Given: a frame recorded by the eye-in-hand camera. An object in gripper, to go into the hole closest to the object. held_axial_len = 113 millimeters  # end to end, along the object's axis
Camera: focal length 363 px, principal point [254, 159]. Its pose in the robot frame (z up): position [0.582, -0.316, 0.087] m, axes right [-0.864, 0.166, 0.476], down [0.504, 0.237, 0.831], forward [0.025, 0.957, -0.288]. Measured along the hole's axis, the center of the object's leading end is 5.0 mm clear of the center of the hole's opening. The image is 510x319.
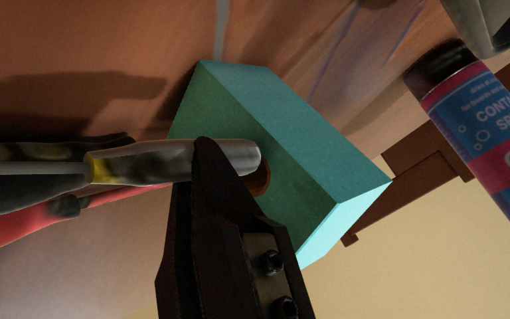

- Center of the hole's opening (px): [251, 173]
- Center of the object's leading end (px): [252, 156]
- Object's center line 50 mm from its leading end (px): [111, 162]
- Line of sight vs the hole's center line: 43 degrees
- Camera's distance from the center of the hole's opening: 13.5 cm
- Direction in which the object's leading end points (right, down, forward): [0.71, -0.04, 0.71]
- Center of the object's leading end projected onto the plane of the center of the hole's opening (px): [261, 154]
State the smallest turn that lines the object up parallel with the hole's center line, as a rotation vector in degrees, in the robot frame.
[-5, -4, -1]
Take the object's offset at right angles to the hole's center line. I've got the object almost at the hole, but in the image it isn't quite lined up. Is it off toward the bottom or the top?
top
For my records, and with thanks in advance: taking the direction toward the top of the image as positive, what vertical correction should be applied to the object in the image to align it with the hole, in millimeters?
-5.8 mm
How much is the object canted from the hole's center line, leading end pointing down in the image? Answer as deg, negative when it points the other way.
5
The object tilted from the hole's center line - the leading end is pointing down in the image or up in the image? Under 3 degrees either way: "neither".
Down
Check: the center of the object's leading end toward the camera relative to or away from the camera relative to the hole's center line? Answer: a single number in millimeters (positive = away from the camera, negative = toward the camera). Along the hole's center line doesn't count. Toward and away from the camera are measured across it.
-6.3
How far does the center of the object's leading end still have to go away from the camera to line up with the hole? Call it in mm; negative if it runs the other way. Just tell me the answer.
6.3
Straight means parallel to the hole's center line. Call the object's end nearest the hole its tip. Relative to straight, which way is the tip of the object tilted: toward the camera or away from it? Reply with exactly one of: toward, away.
toward
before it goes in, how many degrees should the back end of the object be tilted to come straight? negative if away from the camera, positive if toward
+3°
